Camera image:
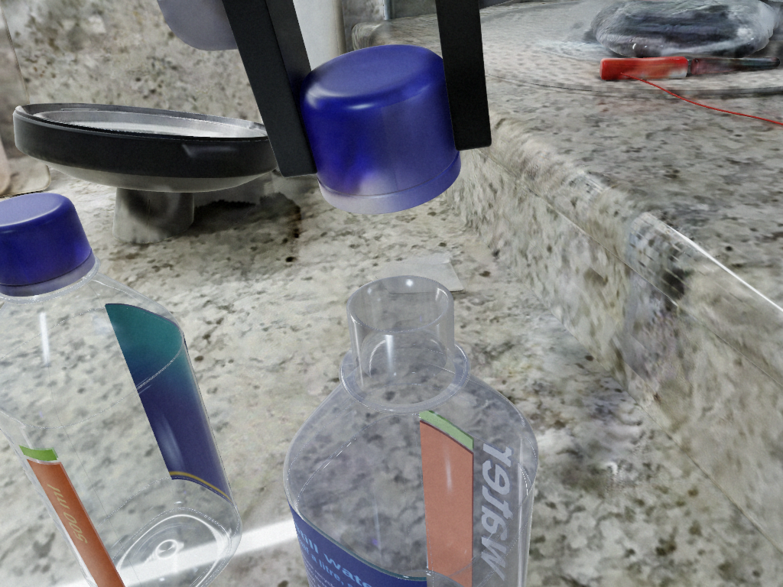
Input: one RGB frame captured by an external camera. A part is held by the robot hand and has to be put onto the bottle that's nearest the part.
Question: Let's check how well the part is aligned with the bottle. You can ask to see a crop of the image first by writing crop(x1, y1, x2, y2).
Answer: crop(170, 0, 640, 470)
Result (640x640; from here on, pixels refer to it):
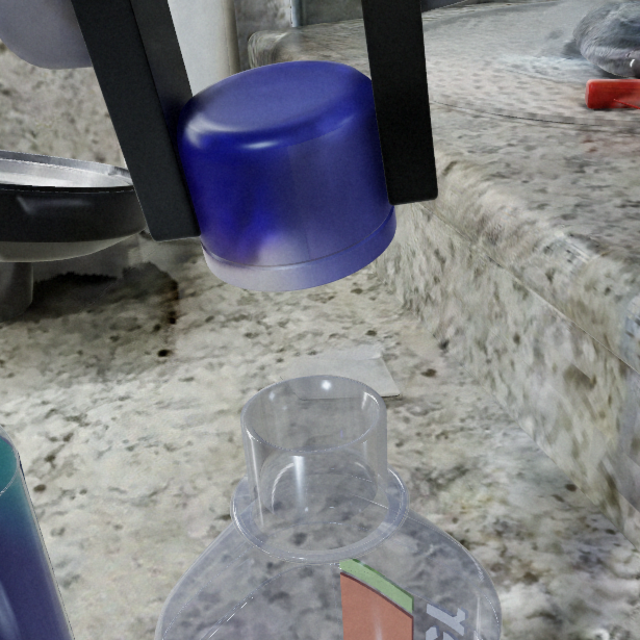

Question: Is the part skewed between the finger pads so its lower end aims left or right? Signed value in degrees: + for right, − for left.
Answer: 0

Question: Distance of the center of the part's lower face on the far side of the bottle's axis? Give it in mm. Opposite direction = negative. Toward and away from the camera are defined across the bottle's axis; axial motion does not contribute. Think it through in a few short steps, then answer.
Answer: Lower end at [300, 237], bottle at [313, 412]
Gap along the axis ≈ 29.7 mm
Pushed straight on, it lands at [311, 394]
Its miss has a component of 18.3 px to the far side
Scale that way ≈ 3.13 px/mm
Offset = 18.3 / 3.13 = 5.8 mm
Answer: 5.8

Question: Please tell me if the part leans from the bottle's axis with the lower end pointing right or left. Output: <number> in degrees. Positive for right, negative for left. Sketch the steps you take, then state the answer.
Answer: Lower end at [300, 237]
20 mm back along its center line: [275, 116]
If it were straight, that would be at [290, 108]
The difference has a component of 15.6 px left
At about 6.91 px/mm, that's 15.6 / 6.91 = 2.3 mm
Its rear end leans asin(2.3 / 20) = 7° that way, so its lower end points right
Answer: 7

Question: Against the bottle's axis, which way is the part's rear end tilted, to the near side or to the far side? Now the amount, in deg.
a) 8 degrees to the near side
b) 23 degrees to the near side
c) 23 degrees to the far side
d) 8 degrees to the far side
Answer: a

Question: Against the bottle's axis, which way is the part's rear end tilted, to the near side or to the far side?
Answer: near side
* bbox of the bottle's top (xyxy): [240, 374, 387, 457]
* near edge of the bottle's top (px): [316, 457]
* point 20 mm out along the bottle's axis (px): [305, 308]
